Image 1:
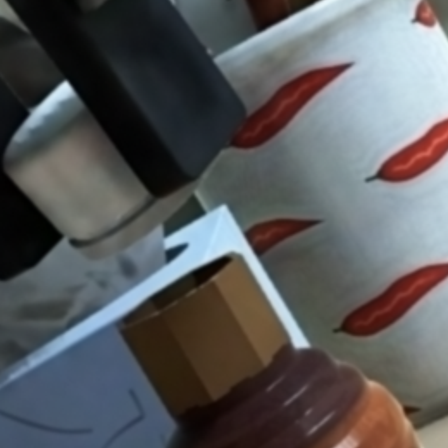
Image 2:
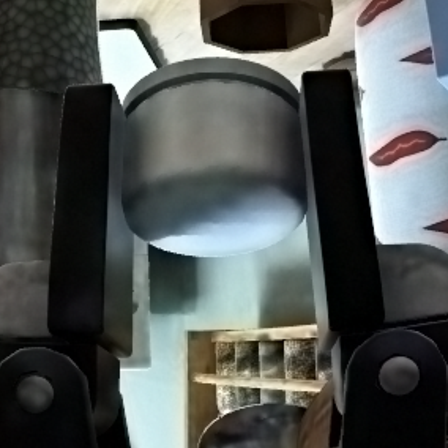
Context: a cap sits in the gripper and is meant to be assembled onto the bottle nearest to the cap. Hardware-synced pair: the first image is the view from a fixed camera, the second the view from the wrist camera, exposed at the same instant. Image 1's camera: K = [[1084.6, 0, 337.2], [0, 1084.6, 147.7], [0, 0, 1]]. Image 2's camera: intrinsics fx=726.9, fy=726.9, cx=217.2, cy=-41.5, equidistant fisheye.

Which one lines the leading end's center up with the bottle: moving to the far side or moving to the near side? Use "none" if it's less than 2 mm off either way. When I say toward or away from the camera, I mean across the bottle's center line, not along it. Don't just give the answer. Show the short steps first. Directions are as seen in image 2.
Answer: Image 2: leading end at (212, 116), bottle at (266, 28)
Image 1: leading end at (154, 188), bottle at (177, 289)
Let g be the gap along the axis, d the offset away from image 2's camera, and s the offset to the right in image 2
s ≈ -10.0 mm
In image 2 it looks 13.7 mm out along the axis: 0.92 g + 0.4 d + 0.02 s = 13.7
In image 1 it looks 5.0 mm across the axis (right is positive): 0.66 d - 0.75 s = 5.0
Solving: g = 16.8 mm, d = -3.8 mm
Final answer: Far side
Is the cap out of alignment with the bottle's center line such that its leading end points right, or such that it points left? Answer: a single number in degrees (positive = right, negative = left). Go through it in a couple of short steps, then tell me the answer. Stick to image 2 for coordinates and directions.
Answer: Leading end at (212, 116)
10 mm back along its center line: (214, 167)
If it were straight, that would be at (214, 175)
The difference has a component of 0.6 px right
At about 6.39 px/mm, that's 0.6 / 6.39 = 0.1 mm
Its rear end leans asin(0.1 / 10) = 1° that way, so its leading end points left
Final answer: -1
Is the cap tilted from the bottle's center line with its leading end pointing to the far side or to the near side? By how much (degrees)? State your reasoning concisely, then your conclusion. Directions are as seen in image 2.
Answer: If it were straight, the cap would be seen about 73° from end-on
It's seen about 53° from end-on
Its rear end leans 73 - 53 = 20° to the near side, so its leading end points to the far side
Final answer: 20° to the far side
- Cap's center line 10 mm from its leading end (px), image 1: (110, 143)
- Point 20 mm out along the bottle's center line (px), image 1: (114, 185)
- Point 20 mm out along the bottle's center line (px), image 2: (274, 137)
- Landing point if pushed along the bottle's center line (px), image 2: (209, 23)
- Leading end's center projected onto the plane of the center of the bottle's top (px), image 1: (209, 280)
